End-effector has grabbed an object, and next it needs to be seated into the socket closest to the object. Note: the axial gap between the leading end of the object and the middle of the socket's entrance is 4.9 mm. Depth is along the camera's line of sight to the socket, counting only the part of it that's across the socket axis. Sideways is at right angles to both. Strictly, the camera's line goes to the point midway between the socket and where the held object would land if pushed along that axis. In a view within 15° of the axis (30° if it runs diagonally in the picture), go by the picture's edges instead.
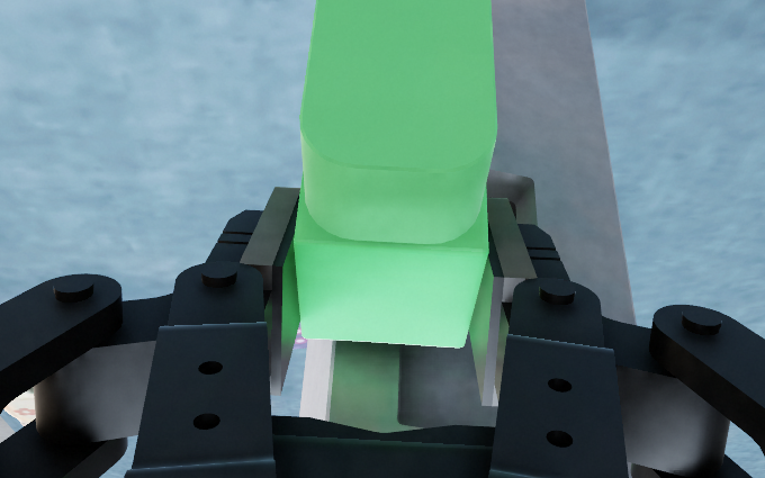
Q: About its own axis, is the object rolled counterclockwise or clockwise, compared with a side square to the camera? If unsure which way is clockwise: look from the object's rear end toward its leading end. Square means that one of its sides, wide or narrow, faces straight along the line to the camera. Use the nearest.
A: Counterclockwise
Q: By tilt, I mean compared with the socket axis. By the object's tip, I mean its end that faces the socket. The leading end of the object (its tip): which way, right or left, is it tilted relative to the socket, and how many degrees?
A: Right, 12°
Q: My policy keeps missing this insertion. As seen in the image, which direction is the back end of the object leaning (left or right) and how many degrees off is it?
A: Left, 12 degrees
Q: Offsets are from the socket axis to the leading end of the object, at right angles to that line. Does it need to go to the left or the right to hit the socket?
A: right
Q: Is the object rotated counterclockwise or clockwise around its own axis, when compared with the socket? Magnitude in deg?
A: 0 deg
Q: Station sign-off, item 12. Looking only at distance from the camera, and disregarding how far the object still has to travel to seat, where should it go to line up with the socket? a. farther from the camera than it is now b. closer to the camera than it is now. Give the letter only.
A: b
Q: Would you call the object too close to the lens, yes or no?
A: No
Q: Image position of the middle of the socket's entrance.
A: (474, 285)
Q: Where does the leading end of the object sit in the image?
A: (390, 206)
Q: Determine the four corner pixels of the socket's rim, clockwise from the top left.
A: (406, 151), (533, 178), (556, 448), (397, 424)
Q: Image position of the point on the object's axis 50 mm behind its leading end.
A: (404, 43)
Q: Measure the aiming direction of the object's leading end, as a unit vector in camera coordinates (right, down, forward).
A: [-0.05, 0.63, 0.77]
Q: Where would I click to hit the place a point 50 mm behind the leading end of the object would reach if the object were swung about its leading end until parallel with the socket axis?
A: (476, 53)
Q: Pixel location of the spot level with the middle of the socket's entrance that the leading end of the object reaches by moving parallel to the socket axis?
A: (383, 218)
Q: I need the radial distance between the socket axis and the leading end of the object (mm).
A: 24.3 mm
